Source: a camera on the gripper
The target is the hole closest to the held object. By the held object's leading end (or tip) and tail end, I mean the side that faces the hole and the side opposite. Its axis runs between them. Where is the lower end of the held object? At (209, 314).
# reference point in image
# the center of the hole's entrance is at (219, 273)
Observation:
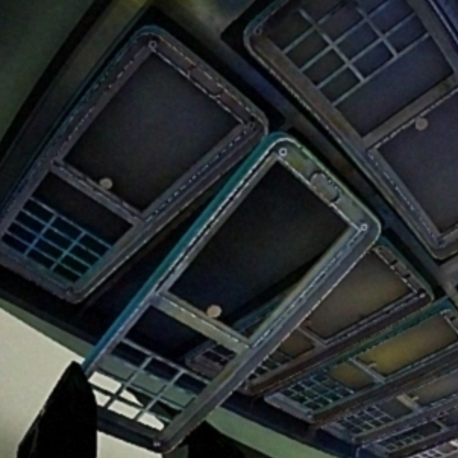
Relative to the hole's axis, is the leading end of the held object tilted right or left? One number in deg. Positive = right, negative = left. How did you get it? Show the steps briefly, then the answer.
Leading end at (209, 314)
10 mm back along its center line: (215, 330)
If it were straight, that would be at (207, 337)
The difference has a component of 6.9 px right
At about 2.91 px/mm, that's 6.9 / 2.91 = 2.4 mm
Its tail end leans asin(2.4 / 10) = 14° that way, so its leading end points left
=> -14
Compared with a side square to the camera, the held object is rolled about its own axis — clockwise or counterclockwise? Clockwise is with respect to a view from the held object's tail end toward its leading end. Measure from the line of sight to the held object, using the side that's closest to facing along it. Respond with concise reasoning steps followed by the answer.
Across its leading end, its midline runs from (110, 423) to (330, 175)
Square to the camera, that would run from (47, 373) to (369, 252)
So it's rolled about 33° counterclockwise
=> counterclockwise
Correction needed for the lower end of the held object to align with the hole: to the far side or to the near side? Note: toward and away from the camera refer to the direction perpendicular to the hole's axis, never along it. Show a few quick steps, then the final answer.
Leading end at (209, 314), hole at (219, 273)
Gap along the axis ≈ 34.7 mm
Pushed straight in, it lands at (212, 248)
Its miss has a component of 24.5 px to the near side
Scale that way ≈ 1.68 px/mm
Offset = 24.5 / 1.68 = 14.6 mm
=> far side
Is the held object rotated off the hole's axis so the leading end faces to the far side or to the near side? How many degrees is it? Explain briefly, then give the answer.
Leading end at (209, 314)
10 mm back along its center line: (215, 330)
If it were straight, that would be at (207, 337)
The difference has a component of 5.0 px to the near side
At about 1.71 px/mm, that's 5.0 / 1.71 = 2.9 mm
Its tail end leans asin(2.9 / 10) = 17° that way, so its leading end points to the far side
=> 17° to the far side
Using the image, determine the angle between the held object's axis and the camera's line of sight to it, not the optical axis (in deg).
36
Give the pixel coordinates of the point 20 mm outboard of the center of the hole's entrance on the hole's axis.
(218, 308)
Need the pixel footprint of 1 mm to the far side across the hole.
1.6
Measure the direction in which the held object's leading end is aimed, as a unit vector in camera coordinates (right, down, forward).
[-0.18, -0.50, 0.85]
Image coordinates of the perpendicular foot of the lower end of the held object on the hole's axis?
(217, 338)
